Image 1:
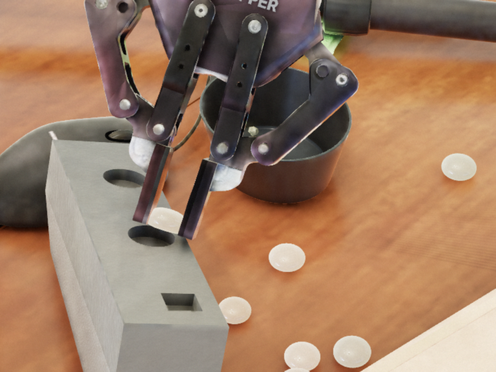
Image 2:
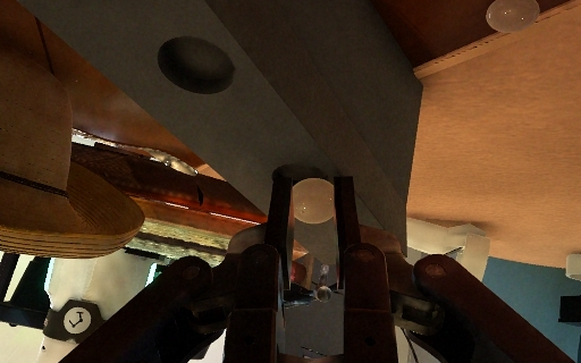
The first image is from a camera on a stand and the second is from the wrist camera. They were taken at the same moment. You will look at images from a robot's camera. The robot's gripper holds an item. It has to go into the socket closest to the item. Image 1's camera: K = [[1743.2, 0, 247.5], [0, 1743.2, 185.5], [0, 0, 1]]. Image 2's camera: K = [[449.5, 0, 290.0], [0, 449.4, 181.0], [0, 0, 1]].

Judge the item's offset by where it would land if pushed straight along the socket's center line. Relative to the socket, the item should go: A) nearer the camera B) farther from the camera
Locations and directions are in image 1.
B
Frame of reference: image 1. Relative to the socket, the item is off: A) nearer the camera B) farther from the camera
A
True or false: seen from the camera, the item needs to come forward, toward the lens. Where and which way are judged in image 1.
False
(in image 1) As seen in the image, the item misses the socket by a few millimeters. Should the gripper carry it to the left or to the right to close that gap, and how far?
To the left, 5.4 mm
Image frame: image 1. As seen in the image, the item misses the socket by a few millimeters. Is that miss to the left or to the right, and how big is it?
To the right, 5.4 mm
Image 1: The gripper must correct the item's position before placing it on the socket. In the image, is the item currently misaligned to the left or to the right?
To the right
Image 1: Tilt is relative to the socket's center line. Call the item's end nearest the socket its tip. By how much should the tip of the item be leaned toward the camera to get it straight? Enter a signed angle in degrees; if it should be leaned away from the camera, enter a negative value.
-22°
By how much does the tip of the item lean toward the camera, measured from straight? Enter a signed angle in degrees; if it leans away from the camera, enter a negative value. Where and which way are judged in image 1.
22°
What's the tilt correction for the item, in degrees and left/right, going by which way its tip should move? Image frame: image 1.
8° right
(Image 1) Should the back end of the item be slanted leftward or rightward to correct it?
It should be slanted leftward.
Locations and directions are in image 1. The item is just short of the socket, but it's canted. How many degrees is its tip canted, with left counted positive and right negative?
+8°
